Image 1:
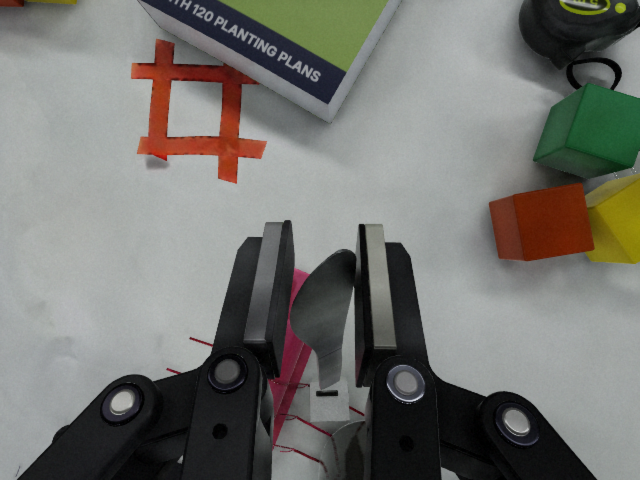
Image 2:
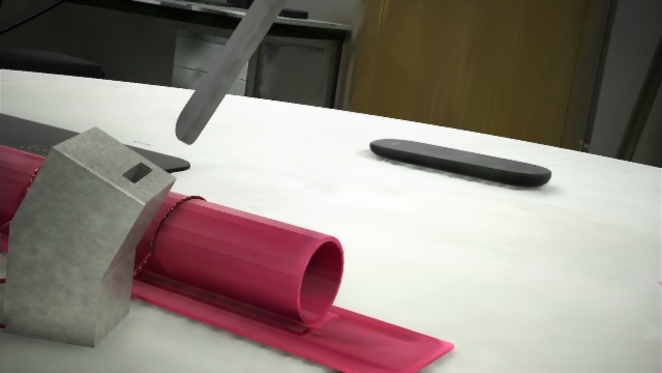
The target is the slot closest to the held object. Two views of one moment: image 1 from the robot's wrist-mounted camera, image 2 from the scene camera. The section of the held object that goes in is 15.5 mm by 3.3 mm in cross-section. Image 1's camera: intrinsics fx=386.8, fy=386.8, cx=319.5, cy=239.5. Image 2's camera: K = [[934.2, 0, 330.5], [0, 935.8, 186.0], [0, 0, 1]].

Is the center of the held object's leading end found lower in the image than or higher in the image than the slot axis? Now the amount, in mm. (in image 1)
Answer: 5 mm higher
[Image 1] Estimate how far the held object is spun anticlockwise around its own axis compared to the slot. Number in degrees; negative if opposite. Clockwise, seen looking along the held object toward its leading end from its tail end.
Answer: +24
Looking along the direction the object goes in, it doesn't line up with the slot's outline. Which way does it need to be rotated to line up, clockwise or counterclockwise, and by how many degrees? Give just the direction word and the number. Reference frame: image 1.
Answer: clockwise 24
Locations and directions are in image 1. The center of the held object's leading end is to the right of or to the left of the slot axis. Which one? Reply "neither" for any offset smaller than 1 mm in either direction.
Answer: Right
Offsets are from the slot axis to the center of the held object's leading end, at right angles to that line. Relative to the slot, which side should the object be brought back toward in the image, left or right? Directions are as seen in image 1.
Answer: Left
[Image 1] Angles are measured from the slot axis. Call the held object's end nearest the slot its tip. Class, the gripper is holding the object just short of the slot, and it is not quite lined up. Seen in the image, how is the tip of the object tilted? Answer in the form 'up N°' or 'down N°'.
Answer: down 2°
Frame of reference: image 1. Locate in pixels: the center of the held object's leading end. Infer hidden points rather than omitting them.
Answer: [329, 383]
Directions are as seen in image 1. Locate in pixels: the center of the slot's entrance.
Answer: [327, 393]
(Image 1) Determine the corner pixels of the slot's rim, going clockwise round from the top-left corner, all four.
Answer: [316, 390], [337, 390], [338, 396], [316, 396]
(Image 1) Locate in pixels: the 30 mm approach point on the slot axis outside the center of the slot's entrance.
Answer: [326, 390]
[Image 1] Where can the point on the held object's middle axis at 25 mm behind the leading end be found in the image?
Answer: [329, 378]
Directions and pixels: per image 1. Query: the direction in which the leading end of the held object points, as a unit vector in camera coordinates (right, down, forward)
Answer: [0.03, 0.46, 0.89]
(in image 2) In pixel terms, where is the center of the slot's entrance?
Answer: [137, 172]
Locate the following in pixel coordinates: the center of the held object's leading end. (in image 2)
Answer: [181, 137]
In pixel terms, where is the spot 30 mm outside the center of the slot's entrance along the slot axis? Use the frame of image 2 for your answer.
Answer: [192, 78]
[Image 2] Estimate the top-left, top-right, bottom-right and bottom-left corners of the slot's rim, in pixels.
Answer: [121, 175], [140, 161], [153, 170], [134, 183]
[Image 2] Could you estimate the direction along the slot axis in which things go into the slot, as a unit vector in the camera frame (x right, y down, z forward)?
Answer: [-0.53, 0.81, 0.26]
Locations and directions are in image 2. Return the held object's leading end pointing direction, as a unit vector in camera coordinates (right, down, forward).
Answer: [-0.56, 0.79, 0.24]
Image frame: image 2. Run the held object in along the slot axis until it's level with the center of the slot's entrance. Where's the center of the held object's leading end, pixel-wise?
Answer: [152, 185]
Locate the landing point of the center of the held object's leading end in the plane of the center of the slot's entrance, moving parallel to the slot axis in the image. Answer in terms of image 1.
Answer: [329, 385]
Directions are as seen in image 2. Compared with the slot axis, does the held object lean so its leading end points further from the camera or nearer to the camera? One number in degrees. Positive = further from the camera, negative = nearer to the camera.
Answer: 0
